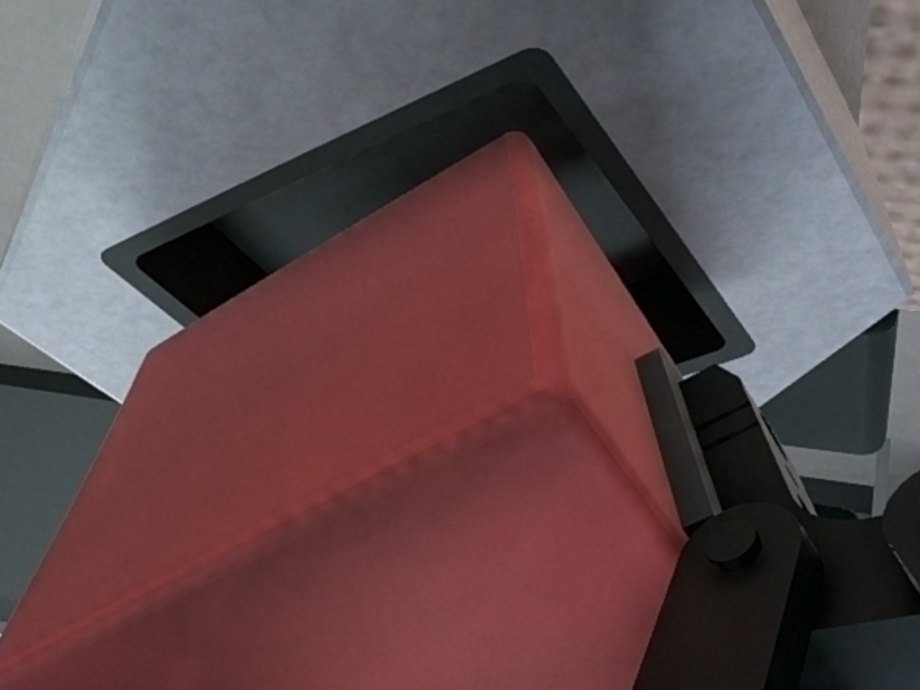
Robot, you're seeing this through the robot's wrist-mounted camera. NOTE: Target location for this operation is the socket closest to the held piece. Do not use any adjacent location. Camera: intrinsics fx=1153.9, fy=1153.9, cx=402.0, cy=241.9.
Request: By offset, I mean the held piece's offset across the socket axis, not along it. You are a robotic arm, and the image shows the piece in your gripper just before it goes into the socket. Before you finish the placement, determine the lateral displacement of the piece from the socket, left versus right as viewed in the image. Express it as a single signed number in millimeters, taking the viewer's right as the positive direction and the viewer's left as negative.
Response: +0.8 mm

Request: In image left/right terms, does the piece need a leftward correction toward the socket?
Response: Yes

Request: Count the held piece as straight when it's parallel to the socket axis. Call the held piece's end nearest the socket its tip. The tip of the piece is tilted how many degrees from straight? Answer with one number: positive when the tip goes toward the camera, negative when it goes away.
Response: -25°
